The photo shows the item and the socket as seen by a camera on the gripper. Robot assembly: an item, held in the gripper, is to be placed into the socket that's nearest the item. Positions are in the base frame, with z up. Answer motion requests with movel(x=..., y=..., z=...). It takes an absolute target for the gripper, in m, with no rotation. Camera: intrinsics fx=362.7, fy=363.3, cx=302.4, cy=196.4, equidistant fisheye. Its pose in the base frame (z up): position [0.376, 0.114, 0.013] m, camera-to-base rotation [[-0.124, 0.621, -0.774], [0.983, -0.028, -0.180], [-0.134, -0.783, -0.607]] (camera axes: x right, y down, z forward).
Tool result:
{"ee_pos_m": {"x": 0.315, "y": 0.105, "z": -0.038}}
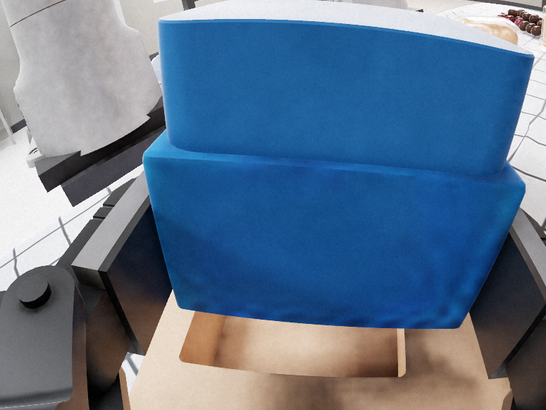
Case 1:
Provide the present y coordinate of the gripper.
0.105
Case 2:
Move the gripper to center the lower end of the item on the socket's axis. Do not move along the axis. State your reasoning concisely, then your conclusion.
Now at {"x": 0.315, "y": 0.105, "z": -0.038}
Move by {"x": 0.000, "y": -0.010, "z": 0.000}
x: 0.315 + 0.000 = 0.315
y: 0.105 - 0.010 = 0.095
z: -0.038 + 0.000 = -0.038
So: movel(x=0.315, y=0.095, z=-0.038)
